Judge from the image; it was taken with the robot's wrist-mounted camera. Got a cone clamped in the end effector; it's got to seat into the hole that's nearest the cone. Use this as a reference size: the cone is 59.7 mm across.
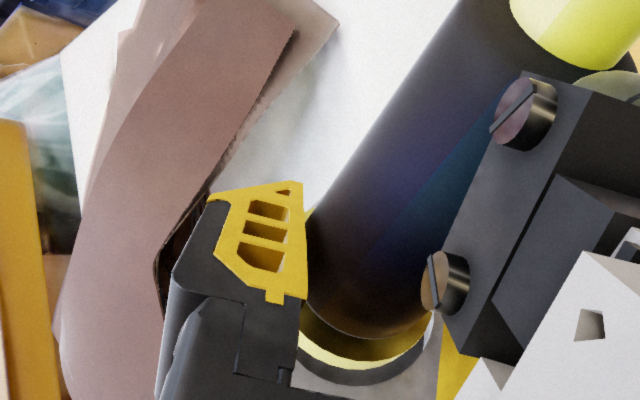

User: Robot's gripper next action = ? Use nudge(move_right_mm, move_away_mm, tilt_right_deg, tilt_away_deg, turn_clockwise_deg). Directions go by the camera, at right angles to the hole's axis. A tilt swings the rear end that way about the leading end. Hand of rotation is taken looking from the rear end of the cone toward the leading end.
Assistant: nudge(2.4, -1.3, -20, -2, 0)
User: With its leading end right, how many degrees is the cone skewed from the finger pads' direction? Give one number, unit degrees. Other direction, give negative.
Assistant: -0.6
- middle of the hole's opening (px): (354, 304)
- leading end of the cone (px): (348, 285)
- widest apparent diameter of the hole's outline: 157 px
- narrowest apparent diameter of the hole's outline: 149 px
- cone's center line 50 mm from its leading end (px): (407, 214)
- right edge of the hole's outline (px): (433, 305)
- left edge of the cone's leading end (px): (267, 271)
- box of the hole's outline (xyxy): [277, 235, 434, 386]
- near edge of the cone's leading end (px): (349, 369)
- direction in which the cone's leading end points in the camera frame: [-0.29, 0.54, 0.79]
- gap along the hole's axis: 16.2 mm
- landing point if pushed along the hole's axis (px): (348, 301)
